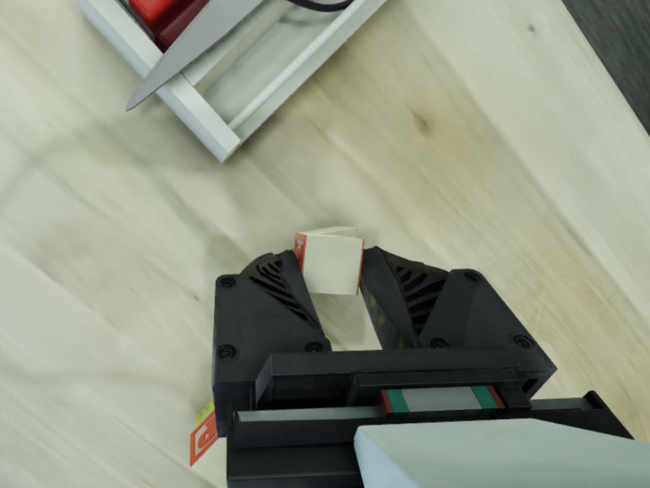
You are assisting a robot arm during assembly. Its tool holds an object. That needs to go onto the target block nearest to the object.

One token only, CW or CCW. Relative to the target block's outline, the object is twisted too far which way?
CW

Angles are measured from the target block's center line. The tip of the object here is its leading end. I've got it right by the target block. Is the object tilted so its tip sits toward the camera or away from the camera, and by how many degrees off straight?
Tip away from the camera, 6.0°

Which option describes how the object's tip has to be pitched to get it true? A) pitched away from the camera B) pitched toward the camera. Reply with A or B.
B

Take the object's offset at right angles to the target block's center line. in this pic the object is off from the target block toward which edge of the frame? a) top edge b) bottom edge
b

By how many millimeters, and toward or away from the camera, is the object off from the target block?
10.4 mm toward the camera.

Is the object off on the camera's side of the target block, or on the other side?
the camera's side

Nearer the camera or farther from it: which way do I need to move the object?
Farther from it.

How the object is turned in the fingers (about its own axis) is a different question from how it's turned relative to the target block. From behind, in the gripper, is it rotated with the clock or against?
with
